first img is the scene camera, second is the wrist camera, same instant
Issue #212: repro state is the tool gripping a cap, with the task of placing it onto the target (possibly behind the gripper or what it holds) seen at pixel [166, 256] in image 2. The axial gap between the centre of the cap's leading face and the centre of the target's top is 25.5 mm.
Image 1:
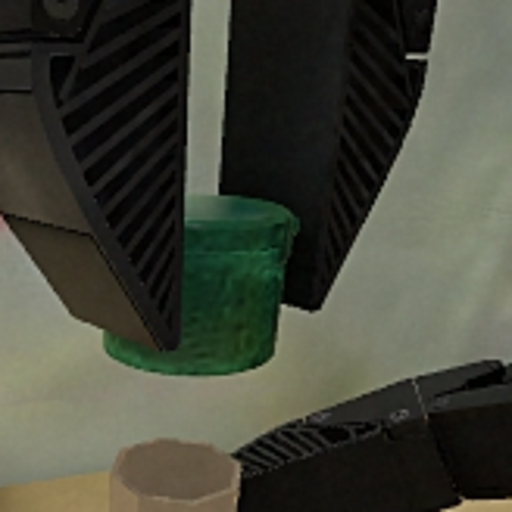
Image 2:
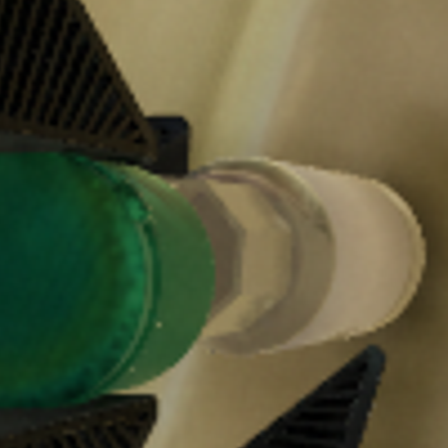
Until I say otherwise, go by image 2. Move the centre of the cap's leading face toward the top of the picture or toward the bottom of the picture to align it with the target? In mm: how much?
3.1 mm up

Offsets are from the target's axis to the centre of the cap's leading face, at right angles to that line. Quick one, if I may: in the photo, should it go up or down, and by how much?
Up, 3.1 mm

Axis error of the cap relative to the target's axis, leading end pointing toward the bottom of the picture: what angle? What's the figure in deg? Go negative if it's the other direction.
0

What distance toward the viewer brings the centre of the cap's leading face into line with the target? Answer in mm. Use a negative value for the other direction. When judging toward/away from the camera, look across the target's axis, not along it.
-2.4

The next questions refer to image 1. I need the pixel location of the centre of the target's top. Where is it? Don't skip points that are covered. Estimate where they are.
(177, 468)

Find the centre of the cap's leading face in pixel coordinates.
(188, 346)

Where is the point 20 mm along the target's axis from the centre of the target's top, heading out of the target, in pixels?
(183, 379)

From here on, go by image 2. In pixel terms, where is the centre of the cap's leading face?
(107, 277)

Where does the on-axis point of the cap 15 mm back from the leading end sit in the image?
(57, 279)

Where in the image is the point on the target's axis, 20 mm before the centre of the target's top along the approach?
(109, 256)

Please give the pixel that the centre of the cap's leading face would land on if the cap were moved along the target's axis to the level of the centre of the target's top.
(181, 275)

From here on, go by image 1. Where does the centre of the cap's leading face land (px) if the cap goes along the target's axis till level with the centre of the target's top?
(180, 459)

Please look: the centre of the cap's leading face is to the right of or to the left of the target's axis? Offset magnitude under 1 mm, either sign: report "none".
none
